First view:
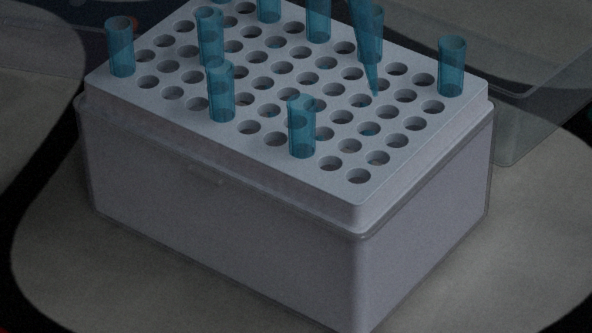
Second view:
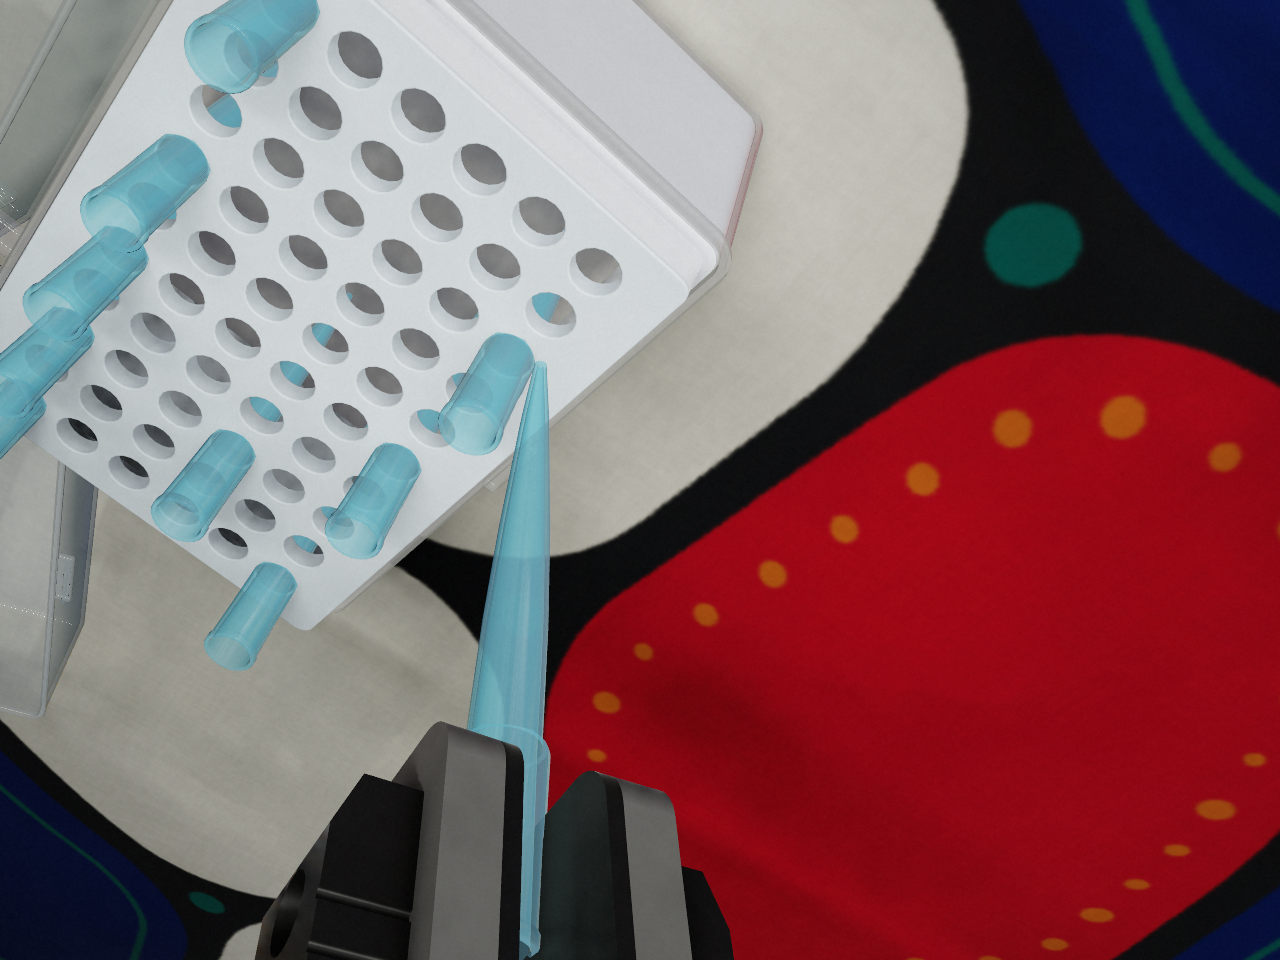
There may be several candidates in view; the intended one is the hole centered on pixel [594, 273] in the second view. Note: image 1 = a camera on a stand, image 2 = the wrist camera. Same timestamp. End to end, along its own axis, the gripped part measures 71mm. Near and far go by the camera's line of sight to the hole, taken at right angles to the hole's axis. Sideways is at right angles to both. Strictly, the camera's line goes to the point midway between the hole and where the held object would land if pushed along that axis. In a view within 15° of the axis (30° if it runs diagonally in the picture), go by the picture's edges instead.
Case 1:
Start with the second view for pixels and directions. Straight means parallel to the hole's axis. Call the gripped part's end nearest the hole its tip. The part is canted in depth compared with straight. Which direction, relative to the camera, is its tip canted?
Toward the camera
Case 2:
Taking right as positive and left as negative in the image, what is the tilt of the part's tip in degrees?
-13.7°
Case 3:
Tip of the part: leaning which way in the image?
Left
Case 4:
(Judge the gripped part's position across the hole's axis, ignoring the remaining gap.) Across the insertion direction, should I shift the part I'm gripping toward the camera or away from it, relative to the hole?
I should shift it away from the camera.
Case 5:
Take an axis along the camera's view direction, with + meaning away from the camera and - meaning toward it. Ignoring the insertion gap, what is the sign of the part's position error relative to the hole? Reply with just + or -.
-
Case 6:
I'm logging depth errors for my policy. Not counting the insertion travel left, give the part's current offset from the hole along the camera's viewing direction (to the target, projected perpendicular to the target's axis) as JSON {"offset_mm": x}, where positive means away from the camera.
{"offset_mm": -4.7}
